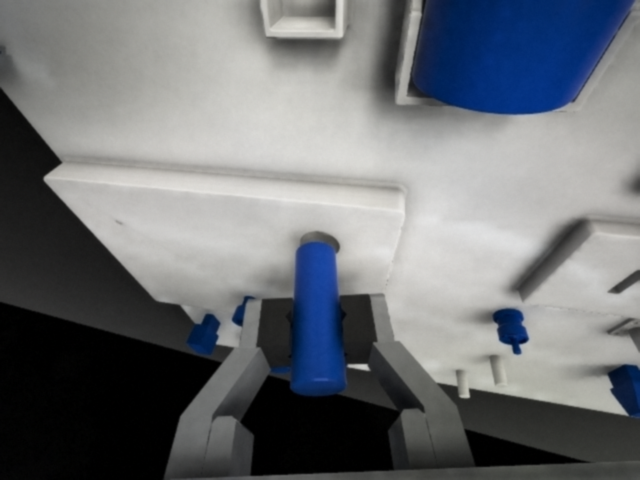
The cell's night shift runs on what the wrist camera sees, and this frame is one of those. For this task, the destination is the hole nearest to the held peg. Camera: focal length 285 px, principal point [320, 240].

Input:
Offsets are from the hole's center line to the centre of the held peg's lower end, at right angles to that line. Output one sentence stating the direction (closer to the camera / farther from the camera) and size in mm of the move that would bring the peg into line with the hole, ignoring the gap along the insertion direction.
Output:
Move it 3.2 mm farther from the camera.
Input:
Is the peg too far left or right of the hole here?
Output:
left
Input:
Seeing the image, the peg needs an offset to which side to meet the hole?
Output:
The right
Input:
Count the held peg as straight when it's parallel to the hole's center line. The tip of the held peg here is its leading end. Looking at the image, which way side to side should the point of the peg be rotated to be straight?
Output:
Right
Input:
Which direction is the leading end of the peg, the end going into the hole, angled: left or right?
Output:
left
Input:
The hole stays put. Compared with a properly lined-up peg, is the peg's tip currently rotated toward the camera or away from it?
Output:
The tip is rotated 3° away from the camera.
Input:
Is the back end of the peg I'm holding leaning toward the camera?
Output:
Yes.
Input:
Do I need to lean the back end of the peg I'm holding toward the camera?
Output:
No.
